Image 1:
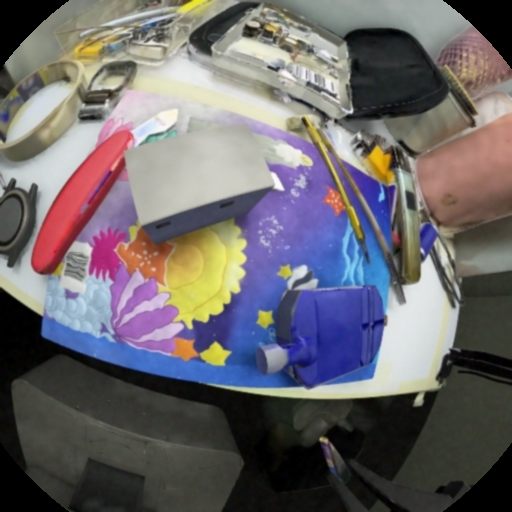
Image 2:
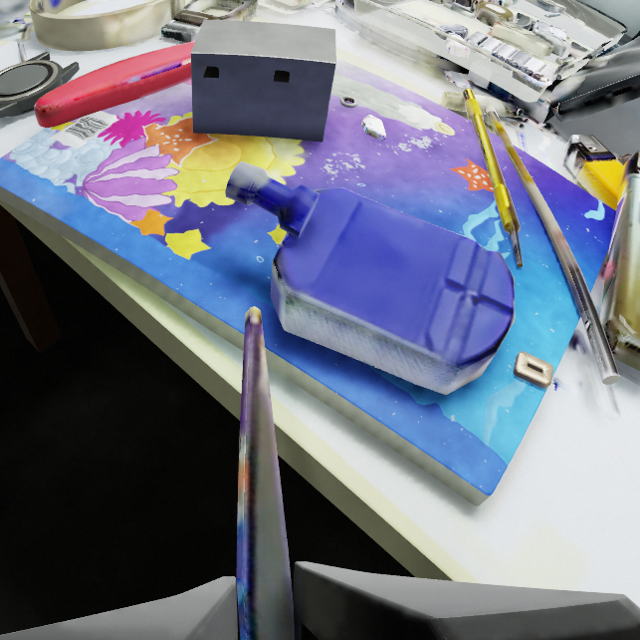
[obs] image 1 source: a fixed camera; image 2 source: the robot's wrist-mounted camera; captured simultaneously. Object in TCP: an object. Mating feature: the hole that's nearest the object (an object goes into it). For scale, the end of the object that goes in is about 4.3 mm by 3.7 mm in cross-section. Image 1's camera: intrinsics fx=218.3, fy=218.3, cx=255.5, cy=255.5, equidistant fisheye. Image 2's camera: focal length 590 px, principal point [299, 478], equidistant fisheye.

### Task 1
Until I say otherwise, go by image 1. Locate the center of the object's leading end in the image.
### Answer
[323, 438]
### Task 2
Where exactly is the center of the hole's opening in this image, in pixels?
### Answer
[226, 204]
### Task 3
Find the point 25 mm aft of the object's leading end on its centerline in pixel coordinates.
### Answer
[331, 452]
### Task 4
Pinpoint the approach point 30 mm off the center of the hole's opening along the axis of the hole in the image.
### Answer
[256, 281]
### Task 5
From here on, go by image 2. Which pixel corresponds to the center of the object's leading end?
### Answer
[253, 308]
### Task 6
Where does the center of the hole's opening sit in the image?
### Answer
[281, 76]
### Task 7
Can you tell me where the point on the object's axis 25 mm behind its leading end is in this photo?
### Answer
[259, 422]
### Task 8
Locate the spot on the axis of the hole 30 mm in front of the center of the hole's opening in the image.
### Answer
[276, 121]
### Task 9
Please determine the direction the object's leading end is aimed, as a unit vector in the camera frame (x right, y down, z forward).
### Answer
[-0.06, -0.99, 0.13]
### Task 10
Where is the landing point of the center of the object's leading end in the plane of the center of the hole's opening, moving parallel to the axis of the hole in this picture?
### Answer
[281, 59]
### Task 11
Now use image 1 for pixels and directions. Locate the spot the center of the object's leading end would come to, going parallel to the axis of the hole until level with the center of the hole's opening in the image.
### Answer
[229, 198]
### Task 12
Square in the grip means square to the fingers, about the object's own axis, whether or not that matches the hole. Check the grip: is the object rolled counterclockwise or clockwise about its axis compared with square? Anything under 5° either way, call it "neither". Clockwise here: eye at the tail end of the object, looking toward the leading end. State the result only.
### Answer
clockwise
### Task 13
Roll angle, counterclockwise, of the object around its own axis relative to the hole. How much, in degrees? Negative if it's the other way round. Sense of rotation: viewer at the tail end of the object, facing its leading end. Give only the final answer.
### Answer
-19
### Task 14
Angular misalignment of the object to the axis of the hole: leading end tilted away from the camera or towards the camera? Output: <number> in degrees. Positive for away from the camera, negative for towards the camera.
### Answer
-15
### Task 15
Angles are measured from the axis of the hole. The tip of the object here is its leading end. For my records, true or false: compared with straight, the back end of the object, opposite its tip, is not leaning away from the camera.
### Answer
False
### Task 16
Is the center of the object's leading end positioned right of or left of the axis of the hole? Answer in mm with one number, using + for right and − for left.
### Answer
1.6
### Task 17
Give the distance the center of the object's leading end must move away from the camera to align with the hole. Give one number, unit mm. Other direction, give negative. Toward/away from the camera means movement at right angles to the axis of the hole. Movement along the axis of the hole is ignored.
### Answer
6.7
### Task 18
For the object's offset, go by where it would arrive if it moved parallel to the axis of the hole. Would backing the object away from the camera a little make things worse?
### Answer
No
